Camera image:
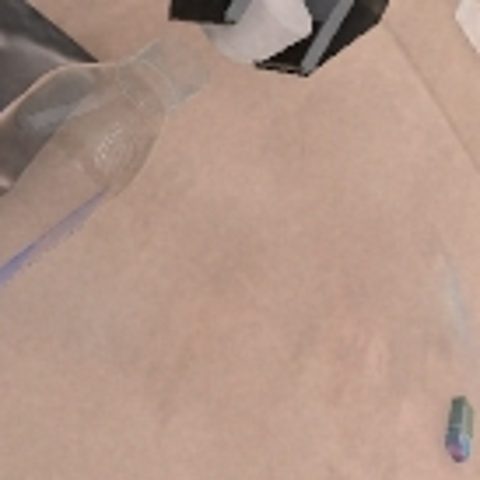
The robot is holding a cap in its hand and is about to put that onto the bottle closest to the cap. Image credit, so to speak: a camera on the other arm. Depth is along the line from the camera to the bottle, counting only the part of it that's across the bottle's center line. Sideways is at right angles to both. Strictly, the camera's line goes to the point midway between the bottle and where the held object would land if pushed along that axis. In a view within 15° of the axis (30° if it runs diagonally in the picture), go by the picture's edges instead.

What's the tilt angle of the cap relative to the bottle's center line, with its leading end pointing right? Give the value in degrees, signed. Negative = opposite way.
0
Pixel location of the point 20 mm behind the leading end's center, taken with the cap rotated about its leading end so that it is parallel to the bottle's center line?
(272, 4)
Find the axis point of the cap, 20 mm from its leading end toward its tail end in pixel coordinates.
(272, 4)
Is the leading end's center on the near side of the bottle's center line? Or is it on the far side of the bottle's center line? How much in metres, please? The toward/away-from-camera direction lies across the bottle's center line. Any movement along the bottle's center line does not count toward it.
Can't tell exactly from this view: probably between 0.0060 m to the near side and 0.0070 m to the far side. A closer look or another angle would help.
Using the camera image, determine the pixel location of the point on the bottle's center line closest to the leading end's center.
(230, 33)
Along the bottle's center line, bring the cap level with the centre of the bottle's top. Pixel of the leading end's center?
(174, 64)
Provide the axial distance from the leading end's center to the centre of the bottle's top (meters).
0.0228 m
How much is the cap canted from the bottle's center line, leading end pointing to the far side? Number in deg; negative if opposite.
0
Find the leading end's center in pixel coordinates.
(224, 32)
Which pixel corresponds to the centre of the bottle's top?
(180, 64)
